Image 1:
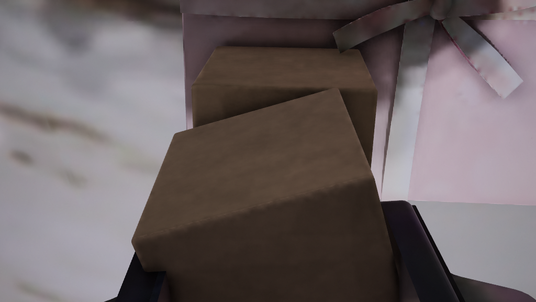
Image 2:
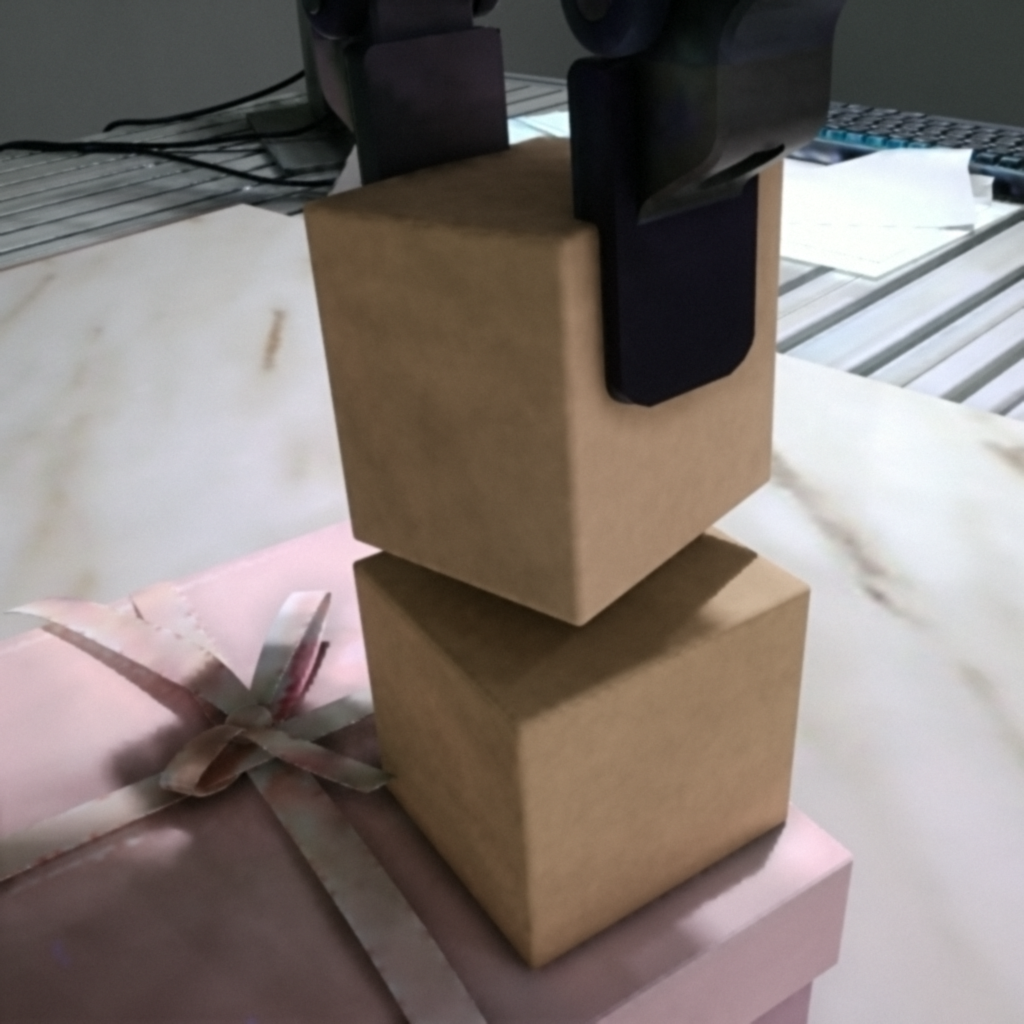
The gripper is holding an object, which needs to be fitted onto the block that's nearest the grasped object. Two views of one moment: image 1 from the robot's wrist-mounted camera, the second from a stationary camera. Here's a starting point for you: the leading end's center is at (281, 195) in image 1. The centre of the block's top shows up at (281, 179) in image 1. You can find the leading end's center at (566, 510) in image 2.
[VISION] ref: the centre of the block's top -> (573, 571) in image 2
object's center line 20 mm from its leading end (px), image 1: (284, 237)
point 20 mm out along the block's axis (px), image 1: (279, 215)
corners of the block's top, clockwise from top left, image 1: (189, 83), (379, 89), (363, 264), (196, 257)
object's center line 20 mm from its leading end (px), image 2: (559, 384)
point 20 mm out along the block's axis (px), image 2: (570, 456)
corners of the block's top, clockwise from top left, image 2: (347, 559), (614, 461), (816, 584), (516, 728)
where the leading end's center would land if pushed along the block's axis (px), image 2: (568, 572)
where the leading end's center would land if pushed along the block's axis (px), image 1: (282, 176)
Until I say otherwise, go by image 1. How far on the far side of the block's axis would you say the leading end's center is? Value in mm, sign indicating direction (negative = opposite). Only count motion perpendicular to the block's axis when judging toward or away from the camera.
-0.8
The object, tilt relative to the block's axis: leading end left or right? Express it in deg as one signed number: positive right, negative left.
-3.2
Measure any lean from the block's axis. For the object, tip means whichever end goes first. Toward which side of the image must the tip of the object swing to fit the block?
Right
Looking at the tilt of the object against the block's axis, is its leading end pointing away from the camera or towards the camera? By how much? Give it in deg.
0.7 deg towards
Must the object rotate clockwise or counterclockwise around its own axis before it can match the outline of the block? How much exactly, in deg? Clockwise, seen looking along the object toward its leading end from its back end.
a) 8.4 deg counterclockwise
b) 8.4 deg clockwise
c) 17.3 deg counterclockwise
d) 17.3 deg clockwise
d
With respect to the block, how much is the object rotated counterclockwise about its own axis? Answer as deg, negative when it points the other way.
+17.3
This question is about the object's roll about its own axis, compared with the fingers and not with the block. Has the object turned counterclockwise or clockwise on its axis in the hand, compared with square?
counterclockwise
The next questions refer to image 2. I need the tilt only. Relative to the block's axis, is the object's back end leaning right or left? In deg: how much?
1.1 deg left
